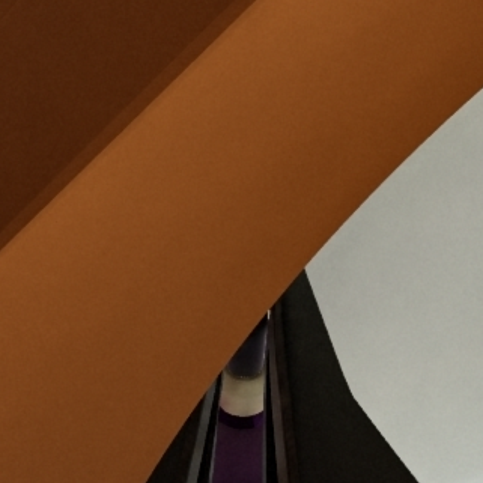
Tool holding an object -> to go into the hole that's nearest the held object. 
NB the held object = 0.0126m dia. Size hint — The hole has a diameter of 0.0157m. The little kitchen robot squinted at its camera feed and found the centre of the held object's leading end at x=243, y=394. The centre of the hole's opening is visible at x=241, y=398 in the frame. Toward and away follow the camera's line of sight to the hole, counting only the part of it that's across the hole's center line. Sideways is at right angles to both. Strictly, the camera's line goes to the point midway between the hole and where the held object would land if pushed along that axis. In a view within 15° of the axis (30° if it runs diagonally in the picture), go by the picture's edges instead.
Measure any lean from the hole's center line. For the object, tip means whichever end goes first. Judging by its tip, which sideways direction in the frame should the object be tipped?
Left

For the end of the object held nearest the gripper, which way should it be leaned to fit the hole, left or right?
right
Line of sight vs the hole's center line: 24°
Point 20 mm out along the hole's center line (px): x=261, y=365
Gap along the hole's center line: 3 mm
